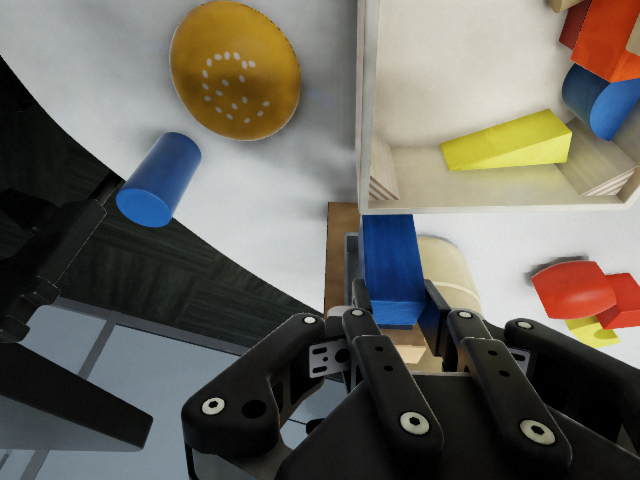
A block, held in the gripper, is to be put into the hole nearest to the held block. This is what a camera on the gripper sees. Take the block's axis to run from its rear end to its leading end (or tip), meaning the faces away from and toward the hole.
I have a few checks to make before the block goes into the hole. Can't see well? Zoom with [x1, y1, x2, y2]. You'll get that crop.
[270, 150, 490, 370]
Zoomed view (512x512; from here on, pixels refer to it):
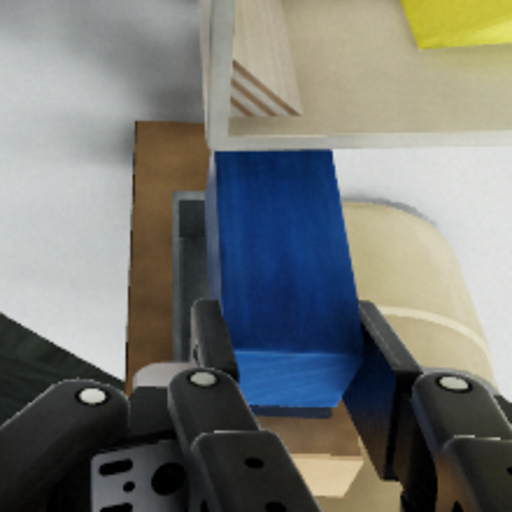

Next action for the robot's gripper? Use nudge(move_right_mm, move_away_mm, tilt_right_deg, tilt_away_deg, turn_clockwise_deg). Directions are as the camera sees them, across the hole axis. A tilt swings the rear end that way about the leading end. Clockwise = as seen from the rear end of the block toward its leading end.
nudge(-5.7, 2.4, -1, 7, 0)

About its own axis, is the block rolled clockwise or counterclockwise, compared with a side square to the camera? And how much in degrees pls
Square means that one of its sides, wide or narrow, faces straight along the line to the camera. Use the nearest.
counterclockwise, 19 degrees

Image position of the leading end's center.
[264, 293]

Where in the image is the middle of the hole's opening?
[242, 290]

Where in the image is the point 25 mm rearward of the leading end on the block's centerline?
[280, 239]

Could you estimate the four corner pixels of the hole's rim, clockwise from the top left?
[178, 198], [291, 203], [323, 404], [181, 398]

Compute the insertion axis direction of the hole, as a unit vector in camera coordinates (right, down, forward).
[-0.01, 0.68, 0.74]

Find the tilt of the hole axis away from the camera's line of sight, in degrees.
38 degrees

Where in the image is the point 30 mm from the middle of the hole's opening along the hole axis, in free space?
[259, 214]

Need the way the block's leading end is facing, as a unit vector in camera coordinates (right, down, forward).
[0.02, 0.58, 0.81]

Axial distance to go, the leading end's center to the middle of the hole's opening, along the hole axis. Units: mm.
4.2 mm

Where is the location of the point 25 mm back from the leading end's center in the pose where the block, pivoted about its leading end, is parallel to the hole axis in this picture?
[281, 229]

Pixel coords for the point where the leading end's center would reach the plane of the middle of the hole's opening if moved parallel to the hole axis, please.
[262, 303]

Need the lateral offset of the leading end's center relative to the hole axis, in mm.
6.2 mm
